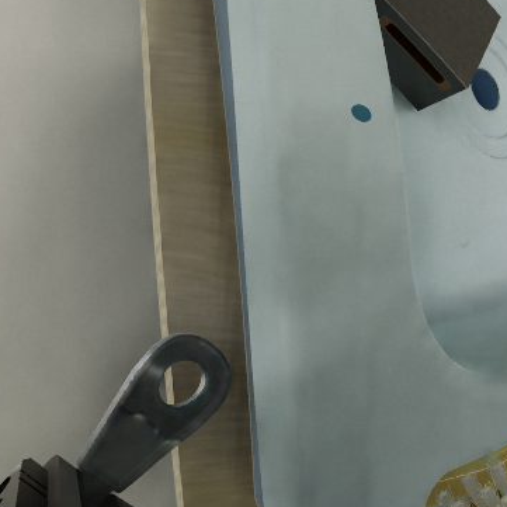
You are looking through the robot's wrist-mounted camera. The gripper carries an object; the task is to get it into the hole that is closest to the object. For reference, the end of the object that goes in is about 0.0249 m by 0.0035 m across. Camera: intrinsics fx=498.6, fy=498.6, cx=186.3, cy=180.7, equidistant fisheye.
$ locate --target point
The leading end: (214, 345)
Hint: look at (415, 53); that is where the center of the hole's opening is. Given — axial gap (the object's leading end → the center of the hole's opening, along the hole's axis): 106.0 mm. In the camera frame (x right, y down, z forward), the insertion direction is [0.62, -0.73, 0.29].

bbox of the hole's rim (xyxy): [383, 21, 446, 84]
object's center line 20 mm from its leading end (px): (162, 408)
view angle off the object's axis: 82°
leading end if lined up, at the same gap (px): (213, 342)
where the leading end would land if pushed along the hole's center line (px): (409, 68)
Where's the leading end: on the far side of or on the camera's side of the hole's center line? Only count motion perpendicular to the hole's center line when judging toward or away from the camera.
far side
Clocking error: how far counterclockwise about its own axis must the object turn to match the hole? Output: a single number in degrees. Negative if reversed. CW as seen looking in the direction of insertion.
+12
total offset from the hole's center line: 7.7 mm
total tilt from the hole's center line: 4°
